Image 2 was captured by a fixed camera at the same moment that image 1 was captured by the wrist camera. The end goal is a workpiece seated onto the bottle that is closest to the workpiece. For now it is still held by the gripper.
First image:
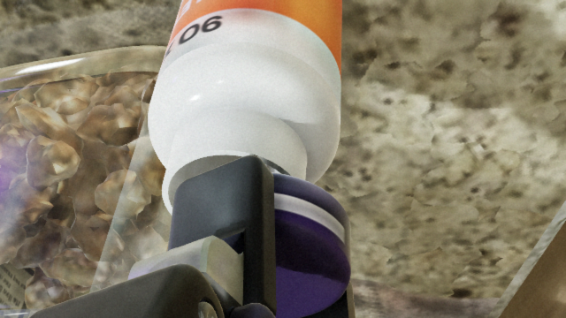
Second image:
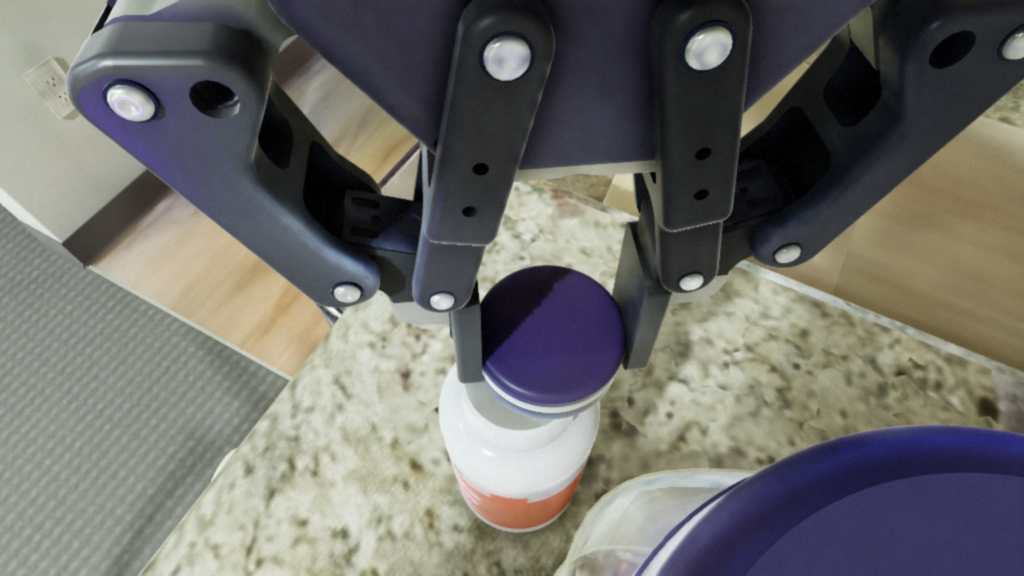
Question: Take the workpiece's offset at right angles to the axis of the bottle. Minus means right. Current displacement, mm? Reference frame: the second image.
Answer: -7 mm
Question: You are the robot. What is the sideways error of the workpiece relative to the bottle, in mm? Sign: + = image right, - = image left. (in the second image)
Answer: +7 mm
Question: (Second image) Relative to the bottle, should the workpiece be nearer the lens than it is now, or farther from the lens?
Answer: Nearer
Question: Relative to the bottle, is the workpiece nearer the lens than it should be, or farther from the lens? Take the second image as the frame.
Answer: Farther
